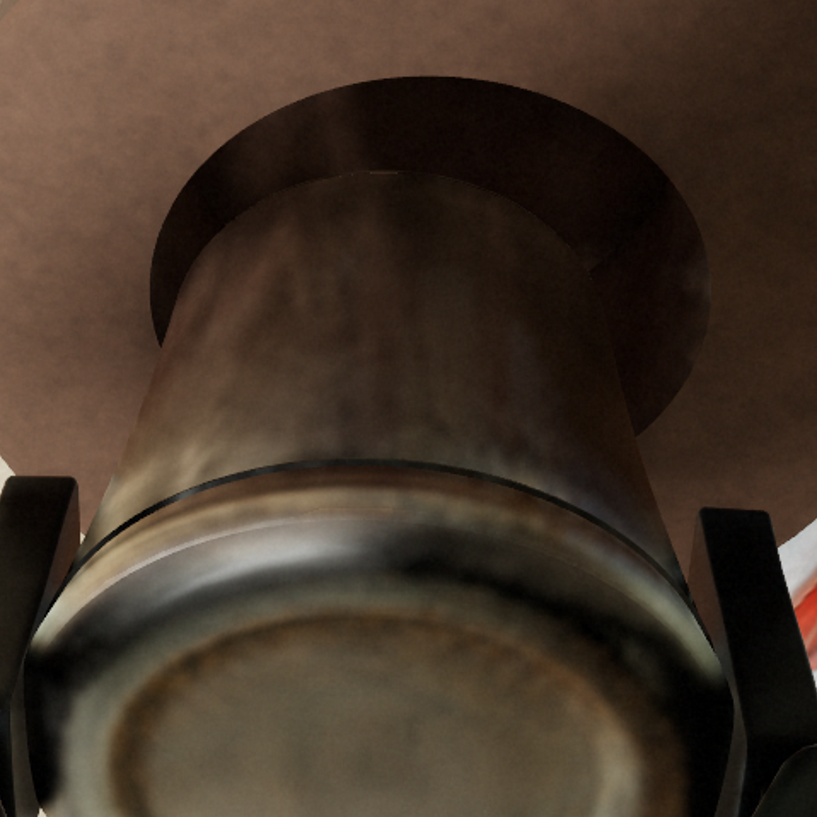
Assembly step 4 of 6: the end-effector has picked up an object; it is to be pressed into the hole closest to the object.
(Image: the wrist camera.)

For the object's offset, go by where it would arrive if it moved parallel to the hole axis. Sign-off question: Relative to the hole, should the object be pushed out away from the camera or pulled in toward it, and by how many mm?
In toward the camera, 3.4 mm
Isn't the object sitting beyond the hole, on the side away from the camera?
Yes
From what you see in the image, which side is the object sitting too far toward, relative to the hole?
The left
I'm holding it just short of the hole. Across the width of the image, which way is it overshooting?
To the left.
